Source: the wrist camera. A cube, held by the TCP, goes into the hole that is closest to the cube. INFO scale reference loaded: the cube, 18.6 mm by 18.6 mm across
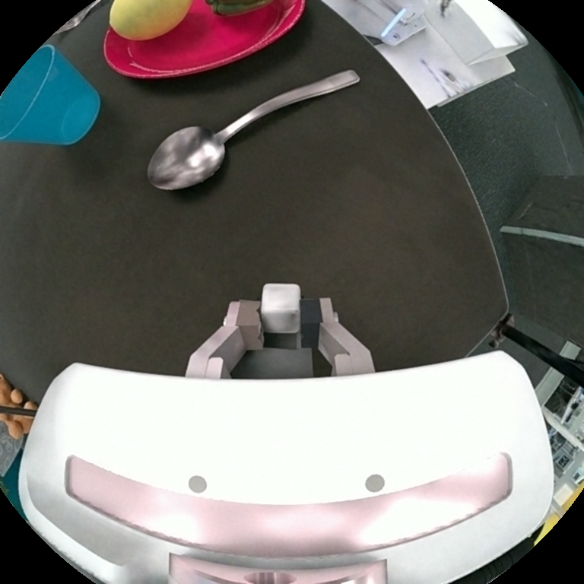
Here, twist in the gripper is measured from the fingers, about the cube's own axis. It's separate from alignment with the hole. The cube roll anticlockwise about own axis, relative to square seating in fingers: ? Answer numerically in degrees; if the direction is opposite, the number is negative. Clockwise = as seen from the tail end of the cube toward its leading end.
-0.4
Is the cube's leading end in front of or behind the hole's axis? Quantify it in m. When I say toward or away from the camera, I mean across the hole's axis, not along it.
0.0016 m behind
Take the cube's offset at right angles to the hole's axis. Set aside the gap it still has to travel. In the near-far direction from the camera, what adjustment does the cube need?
Move it nearer the camera.
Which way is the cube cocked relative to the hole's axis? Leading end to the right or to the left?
right
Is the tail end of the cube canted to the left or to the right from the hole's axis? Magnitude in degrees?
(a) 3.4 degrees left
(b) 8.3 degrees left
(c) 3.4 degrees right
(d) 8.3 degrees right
b
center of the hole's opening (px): (279, 330)
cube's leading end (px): (281, 320)
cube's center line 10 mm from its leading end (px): (281, 307)
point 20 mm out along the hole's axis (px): (284, 307)
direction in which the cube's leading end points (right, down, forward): [-0.04, 0.71, 0.71]
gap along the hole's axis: 0.0073 m
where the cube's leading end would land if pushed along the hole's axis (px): (279, 327)
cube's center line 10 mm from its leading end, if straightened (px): (284, 308)
